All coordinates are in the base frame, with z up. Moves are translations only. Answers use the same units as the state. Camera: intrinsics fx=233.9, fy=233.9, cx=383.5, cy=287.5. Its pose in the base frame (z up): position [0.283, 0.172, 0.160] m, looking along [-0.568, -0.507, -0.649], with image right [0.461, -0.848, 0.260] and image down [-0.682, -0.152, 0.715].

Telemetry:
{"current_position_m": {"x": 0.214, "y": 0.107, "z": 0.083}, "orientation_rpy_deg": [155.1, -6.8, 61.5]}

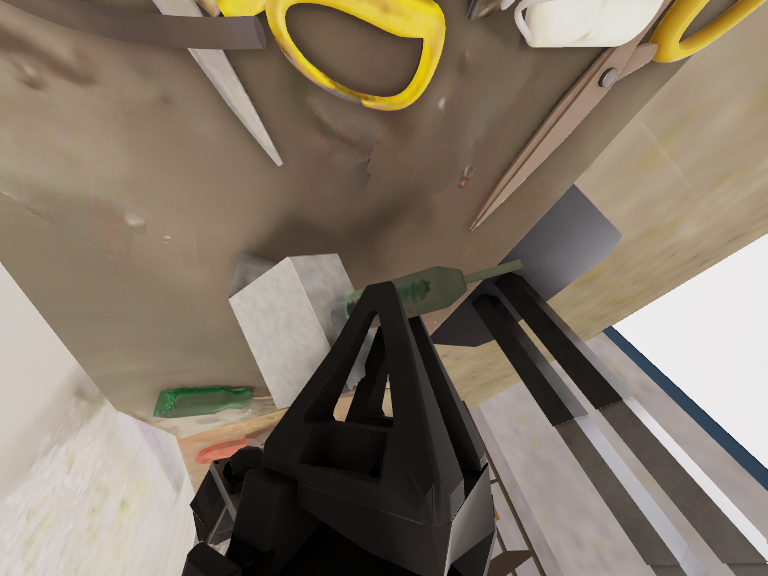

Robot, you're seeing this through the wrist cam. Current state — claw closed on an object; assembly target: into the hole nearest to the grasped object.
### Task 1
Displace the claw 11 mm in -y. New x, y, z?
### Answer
{"x": 0.214, "y": 0.096, "z": 0.083}

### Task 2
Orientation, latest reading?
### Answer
[155.1, -6.8, 61.5]

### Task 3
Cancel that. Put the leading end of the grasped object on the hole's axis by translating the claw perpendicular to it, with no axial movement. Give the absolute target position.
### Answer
{"x": 0.213, "y": 0.108, "z": 0.087}
